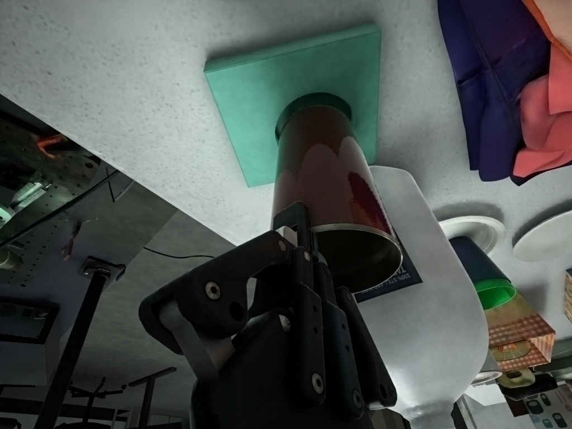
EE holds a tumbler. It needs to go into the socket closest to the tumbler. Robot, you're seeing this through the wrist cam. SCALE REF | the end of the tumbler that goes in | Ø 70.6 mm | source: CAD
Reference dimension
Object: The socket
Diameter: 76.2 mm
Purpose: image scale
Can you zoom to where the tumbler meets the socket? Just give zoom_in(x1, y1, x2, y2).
zoom_in(180, 50, 460, 330)
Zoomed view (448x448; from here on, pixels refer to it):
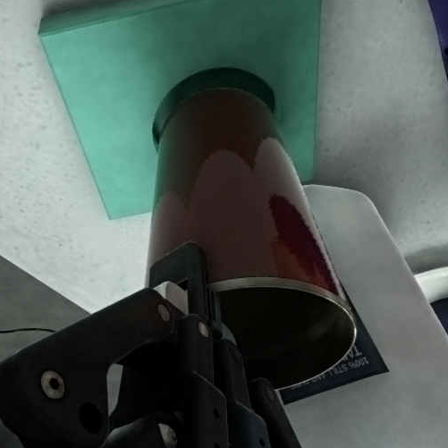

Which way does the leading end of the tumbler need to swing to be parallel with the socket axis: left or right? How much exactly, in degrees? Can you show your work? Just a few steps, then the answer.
Leading end at (217,139)
50 mm back along its center line: (225,197)
If it were straight, that would be at (232,193)
The difference has a component of 8.1 px left
At about 1.93 px/mm, that's 8.1 / 1.93 = 4.2 mm
Its rear end leans asin(4.2 / 50) = 5° that way, so its leading end points right
=> left, 5°

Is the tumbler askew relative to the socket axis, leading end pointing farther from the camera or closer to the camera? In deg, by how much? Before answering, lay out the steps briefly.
If it were straight, the tumbler would be seen about 35° from end-on
It's seen about 37° from end-on
Its rear end leans 37 - 35 = 2° farther from the camera, so its leading end points closer to the camera
=> closer, 2°

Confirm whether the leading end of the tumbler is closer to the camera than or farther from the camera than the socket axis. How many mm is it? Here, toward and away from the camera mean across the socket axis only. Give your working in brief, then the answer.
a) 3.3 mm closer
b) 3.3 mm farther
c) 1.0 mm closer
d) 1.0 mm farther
Leading end at (217,139), socket at (216,129)
Gap along the axis ≈ 4.7 mm
Pushed straight in, it lands at (216,134)
Its miss has a component of 4.7 px farther from the camera
Scale that way ≈ 1.43 px/mm
Offset = 4.7 / 1.43 = 3.3 mm
=> b
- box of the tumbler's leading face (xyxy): [160, 86, 276, 183]
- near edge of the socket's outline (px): (200,71)
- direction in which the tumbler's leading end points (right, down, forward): [-0.02, -0.77, 0.63]
